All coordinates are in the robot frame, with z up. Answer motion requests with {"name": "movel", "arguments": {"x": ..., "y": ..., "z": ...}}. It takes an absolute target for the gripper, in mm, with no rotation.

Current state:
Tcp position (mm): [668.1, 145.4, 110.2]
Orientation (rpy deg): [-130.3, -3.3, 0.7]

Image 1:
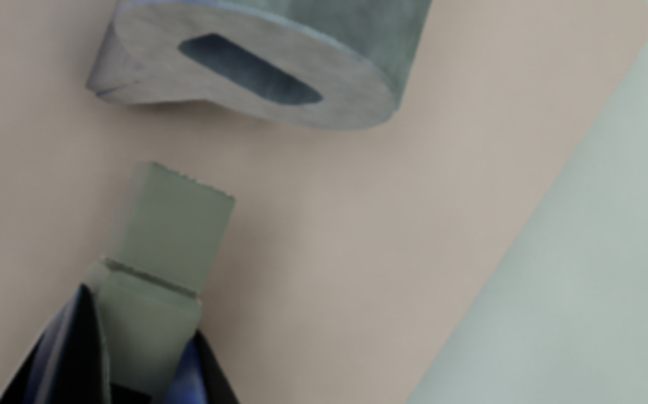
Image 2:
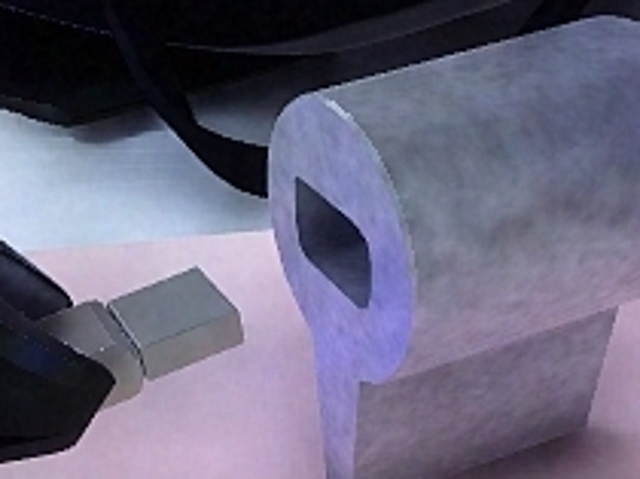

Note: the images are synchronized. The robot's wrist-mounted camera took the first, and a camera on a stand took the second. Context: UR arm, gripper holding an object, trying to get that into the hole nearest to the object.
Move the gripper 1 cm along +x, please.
{"name": "movel", "arguments": {"x": 678.1, "y": 145.4, "z": 110.2}}
